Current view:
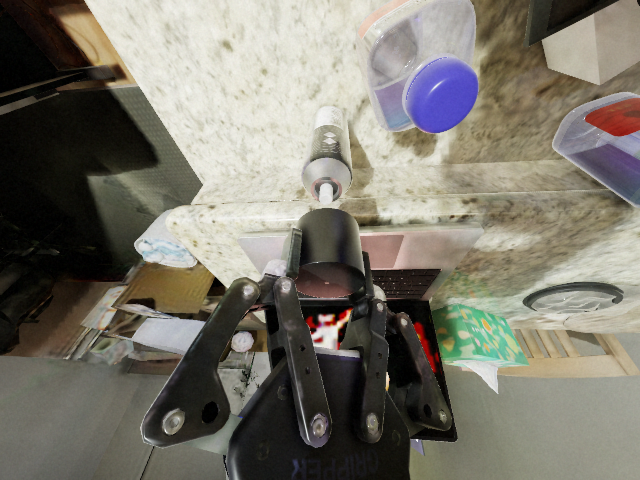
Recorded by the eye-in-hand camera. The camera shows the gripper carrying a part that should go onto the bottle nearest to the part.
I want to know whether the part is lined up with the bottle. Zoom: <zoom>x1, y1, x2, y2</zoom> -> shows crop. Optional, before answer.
<zoom>280, 180, 390, 290</zoom>
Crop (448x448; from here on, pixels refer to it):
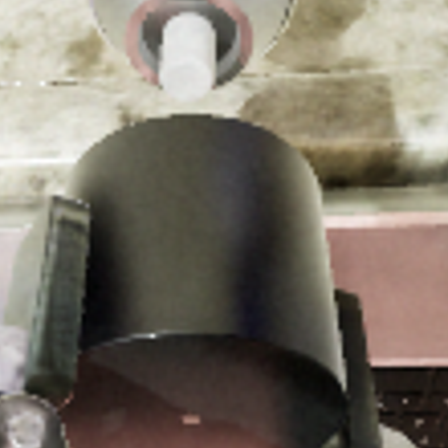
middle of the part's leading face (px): [191, 209]
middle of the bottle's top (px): [187, 83]
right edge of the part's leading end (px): [318, 211]
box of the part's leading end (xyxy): [63, 112, 319, 284]
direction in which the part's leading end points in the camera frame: [0.02, -0.77, 0.63]
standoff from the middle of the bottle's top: 30.8 mm
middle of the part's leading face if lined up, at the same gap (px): [182, 186]
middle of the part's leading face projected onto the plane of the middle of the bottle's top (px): [194, 106]

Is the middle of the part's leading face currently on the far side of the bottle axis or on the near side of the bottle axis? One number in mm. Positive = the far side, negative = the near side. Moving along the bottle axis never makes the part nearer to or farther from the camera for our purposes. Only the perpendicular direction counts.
6.7
